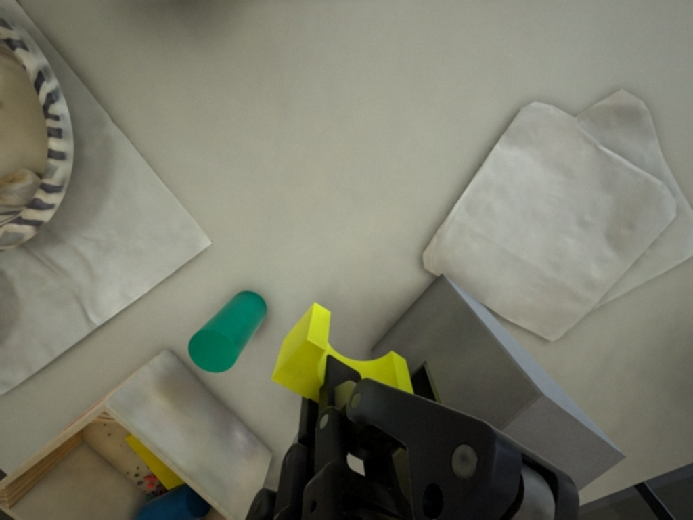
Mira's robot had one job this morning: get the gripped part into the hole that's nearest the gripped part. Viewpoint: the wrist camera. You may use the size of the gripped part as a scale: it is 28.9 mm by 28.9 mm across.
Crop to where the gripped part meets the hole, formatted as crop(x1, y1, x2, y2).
crop(250, 260, 470, 480)
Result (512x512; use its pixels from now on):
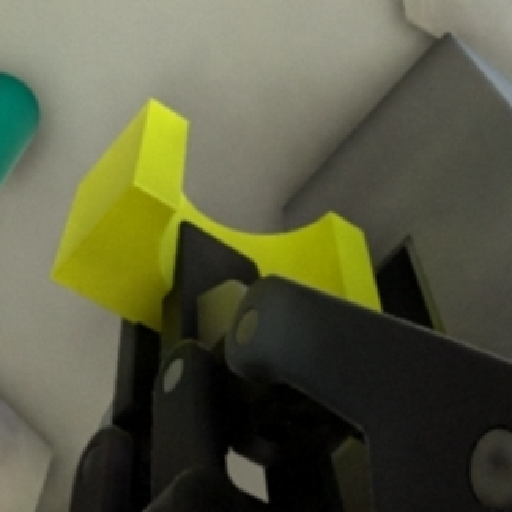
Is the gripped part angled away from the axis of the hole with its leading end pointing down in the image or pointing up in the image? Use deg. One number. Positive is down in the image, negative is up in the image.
-3.7
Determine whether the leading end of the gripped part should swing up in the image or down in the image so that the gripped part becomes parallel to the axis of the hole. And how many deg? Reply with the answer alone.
Down, 3.7°
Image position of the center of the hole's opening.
(370,342)
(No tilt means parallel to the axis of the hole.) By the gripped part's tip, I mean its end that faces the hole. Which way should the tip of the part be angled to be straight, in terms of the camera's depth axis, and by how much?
Toward the camera, 5.0°
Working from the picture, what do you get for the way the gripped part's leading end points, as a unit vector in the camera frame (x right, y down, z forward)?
[0.80, 0.55, 0.23]
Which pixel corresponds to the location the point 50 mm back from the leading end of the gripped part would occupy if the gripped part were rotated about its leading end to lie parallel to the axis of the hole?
(149,190)
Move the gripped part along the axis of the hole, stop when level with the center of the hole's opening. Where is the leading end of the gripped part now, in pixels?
(353,331)
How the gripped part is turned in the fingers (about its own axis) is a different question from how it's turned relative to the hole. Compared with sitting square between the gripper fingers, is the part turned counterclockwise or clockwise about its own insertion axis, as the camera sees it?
Clockwise
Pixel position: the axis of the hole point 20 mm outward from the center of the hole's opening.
(297,291)
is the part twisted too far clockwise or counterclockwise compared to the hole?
clockwise
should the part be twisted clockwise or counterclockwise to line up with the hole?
counterclockwise
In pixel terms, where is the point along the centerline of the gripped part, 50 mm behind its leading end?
(145,207)
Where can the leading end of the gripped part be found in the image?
(330,315)
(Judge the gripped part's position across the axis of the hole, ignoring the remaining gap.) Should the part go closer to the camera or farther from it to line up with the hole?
Closer
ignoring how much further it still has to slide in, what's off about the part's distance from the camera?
it's too far
